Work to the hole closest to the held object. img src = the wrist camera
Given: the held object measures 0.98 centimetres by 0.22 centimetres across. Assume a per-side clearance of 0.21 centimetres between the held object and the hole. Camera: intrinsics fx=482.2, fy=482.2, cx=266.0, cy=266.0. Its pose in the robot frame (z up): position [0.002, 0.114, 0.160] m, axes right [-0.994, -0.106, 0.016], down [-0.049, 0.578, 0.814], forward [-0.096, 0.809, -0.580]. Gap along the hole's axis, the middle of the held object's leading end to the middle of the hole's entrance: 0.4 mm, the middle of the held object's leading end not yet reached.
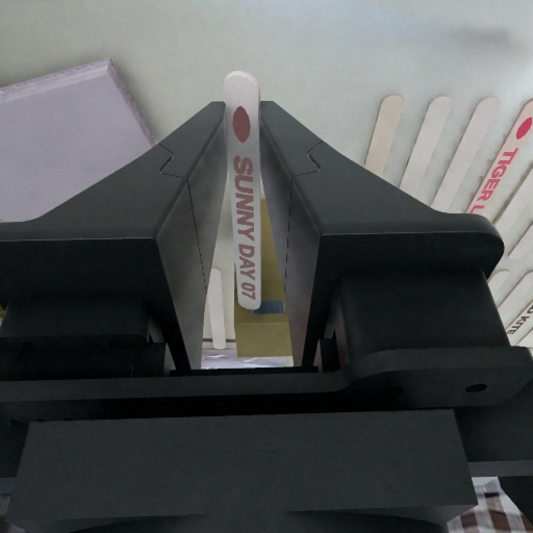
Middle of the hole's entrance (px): (267, 307)
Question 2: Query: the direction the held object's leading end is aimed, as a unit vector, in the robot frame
[-0.10, 0.99, 0.01]
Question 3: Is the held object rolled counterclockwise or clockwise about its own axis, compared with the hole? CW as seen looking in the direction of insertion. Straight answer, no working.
Clockwise
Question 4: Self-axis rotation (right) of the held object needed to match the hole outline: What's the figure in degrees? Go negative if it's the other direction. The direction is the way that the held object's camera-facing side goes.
+14
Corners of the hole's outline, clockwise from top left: (251, 301), (283, 300), (284, 313), (252, 314)
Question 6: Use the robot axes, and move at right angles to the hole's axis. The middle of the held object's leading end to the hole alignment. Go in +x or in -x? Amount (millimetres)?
7.9 mm -x
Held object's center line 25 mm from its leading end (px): (248, 274)
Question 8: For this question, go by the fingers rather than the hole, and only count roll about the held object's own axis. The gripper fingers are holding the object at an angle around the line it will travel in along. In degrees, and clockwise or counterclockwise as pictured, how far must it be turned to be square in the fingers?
15 degrees, counterclockwise
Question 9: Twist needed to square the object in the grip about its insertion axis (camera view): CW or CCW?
CCW
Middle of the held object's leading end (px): (249, 307)
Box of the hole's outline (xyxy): [251, 300, 284, 314]
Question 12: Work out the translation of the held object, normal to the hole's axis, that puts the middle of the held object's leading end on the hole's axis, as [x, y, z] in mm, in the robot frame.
[-7.9, -0.9, -0.1]
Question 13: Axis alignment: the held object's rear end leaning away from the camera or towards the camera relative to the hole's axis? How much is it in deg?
1° away
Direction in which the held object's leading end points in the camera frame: [-0.01, 0.59, 0.81]
